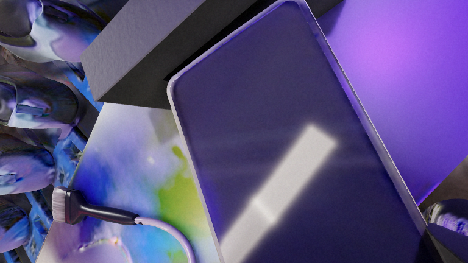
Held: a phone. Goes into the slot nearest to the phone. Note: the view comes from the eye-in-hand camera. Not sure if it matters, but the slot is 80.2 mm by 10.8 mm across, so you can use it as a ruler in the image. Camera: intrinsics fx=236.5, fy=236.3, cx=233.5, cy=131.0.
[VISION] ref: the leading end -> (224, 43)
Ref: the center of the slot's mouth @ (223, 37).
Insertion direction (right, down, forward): [-0.41, -0.89, 0.21]
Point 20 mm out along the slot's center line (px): (240, 70)
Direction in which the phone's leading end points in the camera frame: [-0.34, -0.91, 0.24]
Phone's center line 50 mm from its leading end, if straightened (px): (270, 134)
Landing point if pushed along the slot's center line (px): (221, 36)
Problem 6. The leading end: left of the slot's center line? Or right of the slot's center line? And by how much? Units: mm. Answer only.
Left, 1 mm
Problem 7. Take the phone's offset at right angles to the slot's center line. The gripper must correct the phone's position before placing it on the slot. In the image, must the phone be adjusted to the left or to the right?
To the right
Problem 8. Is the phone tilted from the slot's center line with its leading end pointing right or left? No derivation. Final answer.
Right
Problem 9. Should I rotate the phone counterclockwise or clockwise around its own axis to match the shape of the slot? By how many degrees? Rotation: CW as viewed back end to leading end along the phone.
Counterclockwise, 0.4 degrees
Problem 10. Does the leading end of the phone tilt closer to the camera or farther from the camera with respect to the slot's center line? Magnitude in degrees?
Farther, 2.4 degrees
